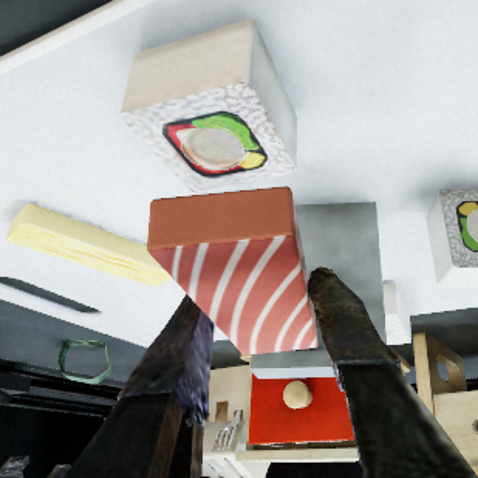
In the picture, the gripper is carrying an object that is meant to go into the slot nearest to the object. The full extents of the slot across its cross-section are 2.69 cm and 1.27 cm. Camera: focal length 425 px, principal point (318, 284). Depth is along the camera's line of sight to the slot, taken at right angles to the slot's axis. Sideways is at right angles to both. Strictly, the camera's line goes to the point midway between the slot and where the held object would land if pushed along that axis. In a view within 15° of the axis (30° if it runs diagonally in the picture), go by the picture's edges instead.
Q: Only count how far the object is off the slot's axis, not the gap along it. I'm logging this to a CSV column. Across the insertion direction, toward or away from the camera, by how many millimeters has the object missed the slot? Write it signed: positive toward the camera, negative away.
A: 4.1
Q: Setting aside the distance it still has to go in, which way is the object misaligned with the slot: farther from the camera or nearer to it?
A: Nearer
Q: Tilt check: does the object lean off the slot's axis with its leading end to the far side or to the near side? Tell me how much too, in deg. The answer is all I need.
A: far side, 1 deg
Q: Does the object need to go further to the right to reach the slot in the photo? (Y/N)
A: Y
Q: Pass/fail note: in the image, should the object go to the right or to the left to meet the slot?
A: To the right
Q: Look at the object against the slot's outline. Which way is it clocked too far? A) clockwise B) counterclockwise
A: B
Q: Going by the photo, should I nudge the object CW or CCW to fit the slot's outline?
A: Nudge it 5° CW.
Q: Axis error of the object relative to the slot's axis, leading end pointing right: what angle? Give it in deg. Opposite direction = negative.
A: 0
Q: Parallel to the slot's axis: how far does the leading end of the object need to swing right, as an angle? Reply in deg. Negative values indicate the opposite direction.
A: 0
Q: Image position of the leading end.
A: (279, 336)
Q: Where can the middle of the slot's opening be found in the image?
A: (307, 334)
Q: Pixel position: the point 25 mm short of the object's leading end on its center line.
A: (267, 311)
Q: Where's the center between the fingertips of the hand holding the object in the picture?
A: (259, 282)
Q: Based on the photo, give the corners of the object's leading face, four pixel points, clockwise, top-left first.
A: (242, 324), (315, 317), (318, 348), (243, 356)
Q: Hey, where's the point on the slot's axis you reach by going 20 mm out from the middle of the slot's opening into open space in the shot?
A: (303, 318)
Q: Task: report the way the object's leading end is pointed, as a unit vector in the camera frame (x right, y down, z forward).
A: [0.05, 0.39, 0.92]
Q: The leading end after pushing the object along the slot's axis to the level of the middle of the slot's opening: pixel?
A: (288, 353)
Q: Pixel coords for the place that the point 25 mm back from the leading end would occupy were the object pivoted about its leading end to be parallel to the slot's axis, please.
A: (267, 311)
